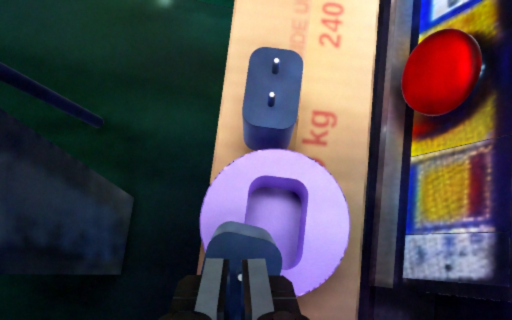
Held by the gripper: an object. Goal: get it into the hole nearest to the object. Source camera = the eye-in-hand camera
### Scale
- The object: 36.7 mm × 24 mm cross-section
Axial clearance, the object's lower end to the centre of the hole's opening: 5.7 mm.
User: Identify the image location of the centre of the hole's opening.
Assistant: [275, 221]
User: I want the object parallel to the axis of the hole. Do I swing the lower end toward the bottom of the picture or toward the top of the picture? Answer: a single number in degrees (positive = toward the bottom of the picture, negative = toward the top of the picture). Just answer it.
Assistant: 10
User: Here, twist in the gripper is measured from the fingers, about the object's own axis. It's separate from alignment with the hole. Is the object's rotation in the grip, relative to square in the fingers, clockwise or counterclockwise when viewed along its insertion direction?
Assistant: Clockwise
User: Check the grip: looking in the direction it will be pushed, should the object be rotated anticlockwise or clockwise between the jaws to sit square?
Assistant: It should be rotated anticlockwise between the jaws.
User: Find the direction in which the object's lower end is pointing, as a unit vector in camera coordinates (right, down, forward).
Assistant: [-0.03, 0.04, 1.00]
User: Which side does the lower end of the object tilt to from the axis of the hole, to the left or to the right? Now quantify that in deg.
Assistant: Left, 1°
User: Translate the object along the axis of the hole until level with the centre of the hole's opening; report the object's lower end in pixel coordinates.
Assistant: [237, 269]
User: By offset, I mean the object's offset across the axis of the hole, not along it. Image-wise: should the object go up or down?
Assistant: Up
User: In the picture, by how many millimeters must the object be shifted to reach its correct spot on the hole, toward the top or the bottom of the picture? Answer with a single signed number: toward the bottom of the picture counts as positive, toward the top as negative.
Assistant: -19 mm
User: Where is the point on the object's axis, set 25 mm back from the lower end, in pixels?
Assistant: [236, 281]
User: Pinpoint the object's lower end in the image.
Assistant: [236, 269]
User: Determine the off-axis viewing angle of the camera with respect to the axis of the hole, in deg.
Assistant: 6°
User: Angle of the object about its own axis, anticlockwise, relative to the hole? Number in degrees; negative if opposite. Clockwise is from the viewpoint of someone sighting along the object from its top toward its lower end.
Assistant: -6
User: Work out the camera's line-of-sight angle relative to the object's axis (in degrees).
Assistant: 9°
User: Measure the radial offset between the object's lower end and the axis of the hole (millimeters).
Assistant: 25 mm
